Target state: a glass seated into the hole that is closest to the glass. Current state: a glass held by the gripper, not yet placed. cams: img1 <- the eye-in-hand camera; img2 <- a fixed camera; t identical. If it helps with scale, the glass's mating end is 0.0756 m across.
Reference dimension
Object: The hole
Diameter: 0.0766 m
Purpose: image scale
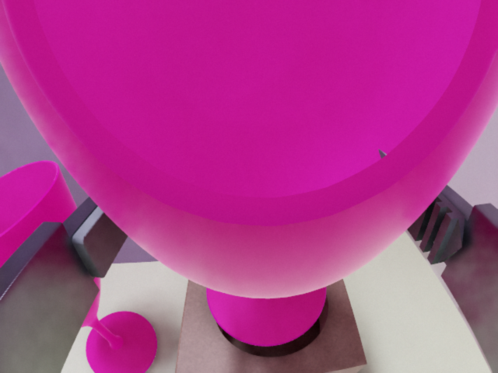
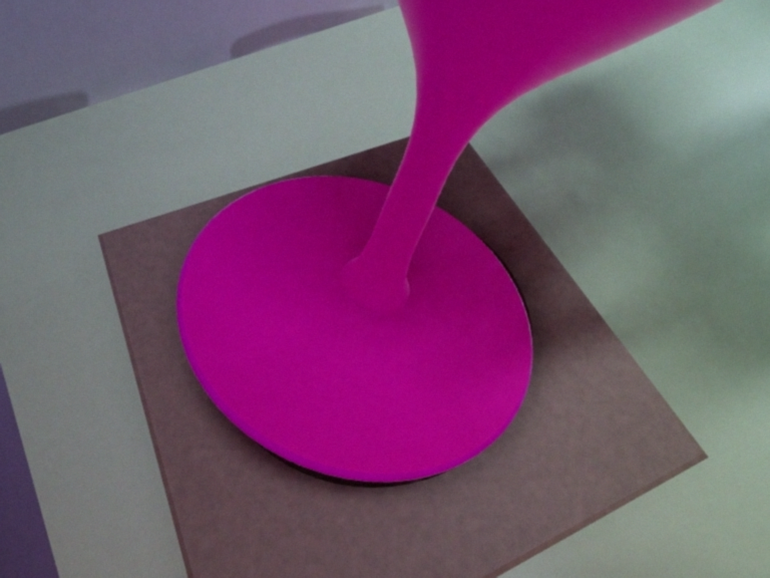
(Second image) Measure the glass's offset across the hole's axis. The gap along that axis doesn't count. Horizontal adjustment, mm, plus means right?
1.8 mm
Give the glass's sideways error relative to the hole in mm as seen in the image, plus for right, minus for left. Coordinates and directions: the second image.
-1.8 mm
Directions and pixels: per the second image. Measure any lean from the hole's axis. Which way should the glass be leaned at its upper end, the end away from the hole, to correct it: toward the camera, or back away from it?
Toward the camera
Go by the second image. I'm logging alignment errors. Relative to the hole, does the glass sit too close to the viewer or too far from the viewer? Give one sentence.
It sits too close to the viewer.
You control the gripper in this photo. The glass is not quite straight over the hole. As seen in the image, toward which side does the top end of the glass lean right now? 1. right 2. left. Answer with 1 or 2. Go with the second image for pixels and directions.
1
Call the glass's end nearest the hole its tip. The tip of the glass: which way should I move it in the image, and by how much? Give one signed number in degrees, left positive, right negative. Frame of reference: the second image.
-13.9°
